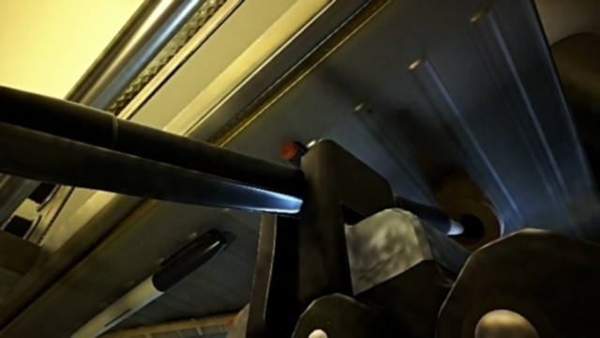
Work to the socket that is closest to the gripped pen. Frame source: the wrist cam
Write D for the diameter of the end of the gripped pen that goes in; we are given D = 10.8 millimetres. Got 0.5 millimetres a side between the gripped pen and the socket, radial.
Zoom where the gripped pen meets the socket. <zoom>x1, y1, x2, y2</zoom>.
<zoom>410, 180, 510, 280</zoom>
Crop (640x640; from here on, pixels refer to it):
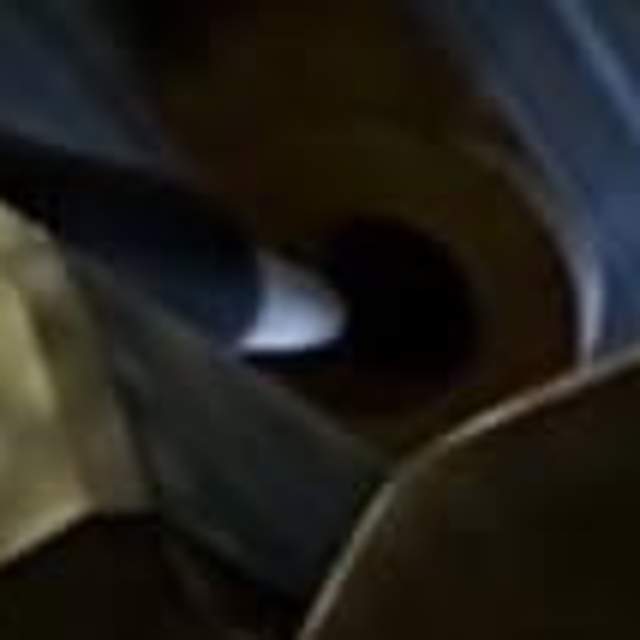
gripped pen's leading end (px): (320, 314)
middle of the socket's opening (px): (363, 314)
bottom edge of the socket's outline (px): (368, 417)
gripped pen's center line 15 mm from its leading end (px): (206, 289)
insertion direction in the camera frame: [0.52, 0.09, 0.85]
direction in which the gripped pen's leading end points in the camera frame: [0.71, 0.20, 0.67]

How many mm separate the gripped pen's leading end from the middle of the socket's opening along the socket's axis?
Hard to tell when looking along the axis: about 0 to 7 mm. A side view would help.
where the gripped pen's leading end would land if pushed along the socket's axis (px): (330, 310)
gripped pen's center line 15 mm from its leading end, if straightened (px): (282, 331)

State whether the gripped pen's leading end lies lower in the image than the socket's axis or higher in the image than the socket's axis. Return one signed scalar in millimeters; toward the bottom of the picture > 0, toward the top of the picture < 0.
-0.2

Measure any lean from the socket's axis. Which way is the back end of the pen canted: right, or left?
It's canted left.

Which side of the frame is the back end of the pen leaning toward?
Left

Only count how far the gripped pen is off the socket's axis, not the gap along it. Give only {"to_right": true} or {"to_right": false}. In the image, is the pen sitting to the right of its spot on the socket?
{"to_right": false}

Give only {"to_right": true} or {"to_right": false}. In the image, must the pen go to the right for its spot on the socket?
{"to_right": true}

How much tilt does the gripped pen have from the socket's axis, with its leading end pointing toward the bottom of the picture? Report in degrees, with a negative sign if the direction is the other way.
8
